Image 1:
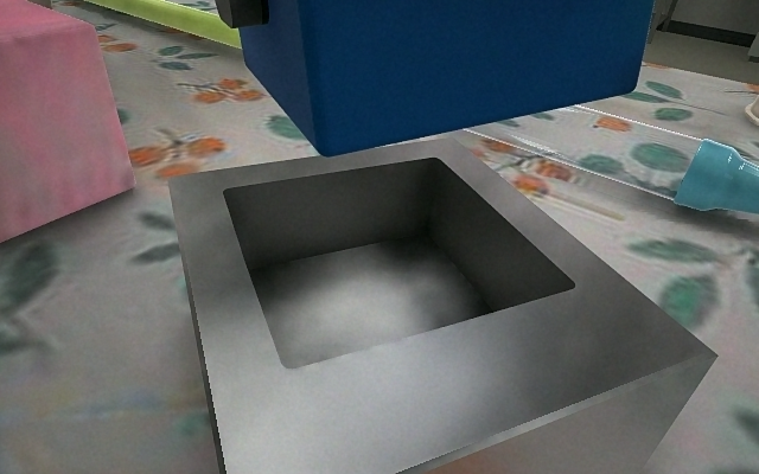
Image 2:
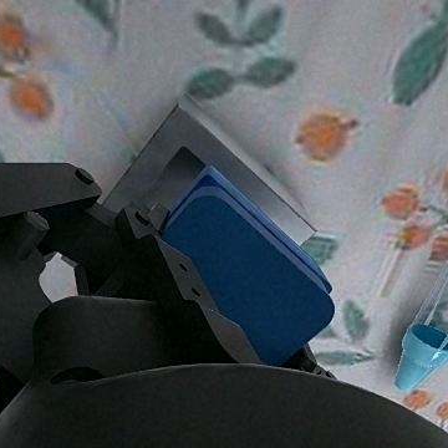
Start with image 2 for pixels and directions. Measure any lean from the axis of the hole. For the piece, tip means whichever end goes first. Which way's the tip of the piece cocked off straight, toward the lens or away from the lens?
Away
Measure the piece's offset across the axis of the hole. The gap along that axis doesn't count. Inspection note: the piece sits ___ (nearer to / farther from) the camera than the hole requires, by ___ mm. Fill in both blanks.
Nearer to, 0.9 mm
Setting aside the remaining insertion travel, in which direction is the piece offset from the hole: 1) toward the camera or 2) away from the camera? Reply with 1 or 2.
1
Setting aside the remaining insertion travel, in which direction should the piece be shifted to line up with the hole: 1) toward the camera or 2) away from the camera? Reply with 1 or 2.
2
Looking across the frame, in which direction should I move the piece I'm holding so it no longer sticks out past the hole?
To the left.
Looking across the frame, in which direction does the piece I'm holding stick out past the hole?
To the right.
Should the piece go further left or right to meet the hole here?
left
